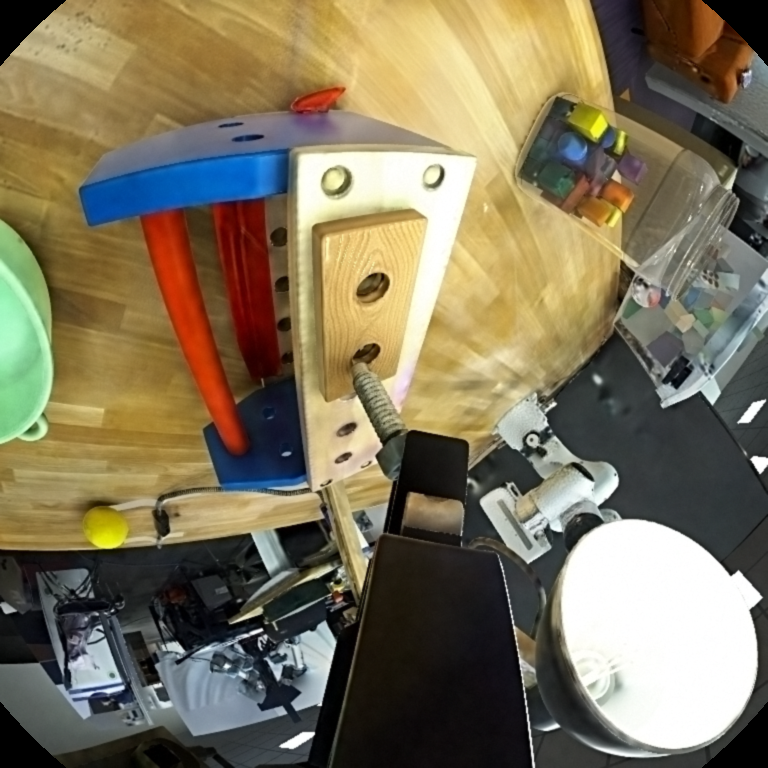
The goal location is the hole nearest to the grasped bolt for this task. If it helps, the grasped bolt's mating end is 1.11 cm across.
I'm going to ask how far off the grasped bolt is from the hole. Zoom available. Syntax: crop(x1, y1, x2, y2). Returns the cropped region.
crop(280, 290, 430, 440)
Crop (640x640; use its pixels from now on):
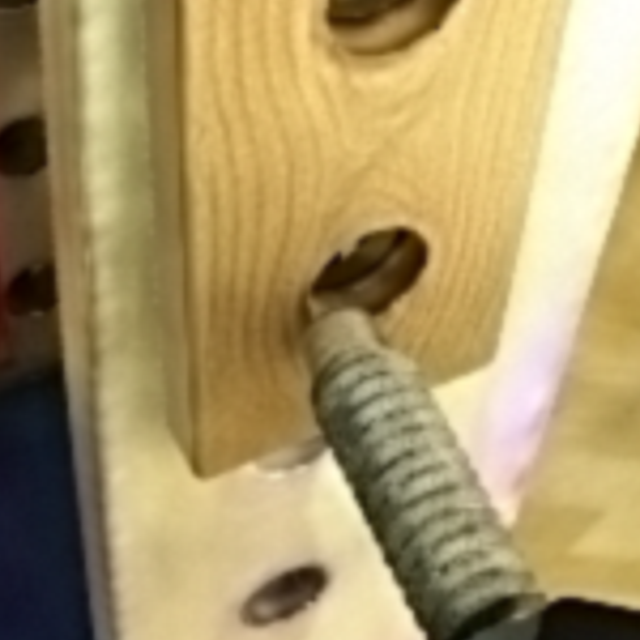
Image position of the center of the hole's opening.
(368, 279)
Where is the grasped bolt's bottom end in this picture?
(335, 333)
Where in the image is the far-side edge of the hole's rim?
(388, 309)
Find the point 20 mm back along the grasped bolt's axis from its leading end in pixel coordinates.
(412, 481)
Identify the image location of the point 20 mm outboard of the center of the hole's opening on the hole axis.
(469, 420)
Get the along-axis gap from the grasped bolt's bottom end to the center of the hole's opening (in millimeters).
2.9 mm
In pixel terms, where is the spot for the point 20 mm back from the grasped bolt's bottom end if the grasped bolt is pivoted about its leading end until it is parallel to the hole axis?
(434, 479)
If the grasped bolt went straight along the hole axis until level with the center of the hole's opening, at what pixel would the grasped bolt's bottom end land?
(321, 313)
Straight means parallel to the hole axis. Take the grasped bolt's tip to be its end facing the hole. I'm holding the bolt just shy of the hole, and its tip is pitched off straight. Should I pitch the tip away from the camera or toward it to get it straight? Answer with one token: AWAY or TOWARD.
TOWARD
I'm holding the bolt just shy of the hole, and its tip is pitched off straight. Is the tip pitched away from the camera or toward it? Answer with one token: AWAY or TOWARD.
AWAY
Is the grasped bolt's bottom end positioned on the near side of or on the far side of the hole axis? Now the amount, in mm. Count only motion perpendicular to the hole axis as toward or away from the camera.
Far side, 0.2 mm
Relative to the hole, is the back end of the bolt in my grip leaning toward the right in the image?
No
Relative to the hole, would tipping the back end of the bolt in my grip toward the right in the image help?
Yes
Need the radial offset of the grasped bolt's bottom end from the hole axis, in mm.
6.0 mm
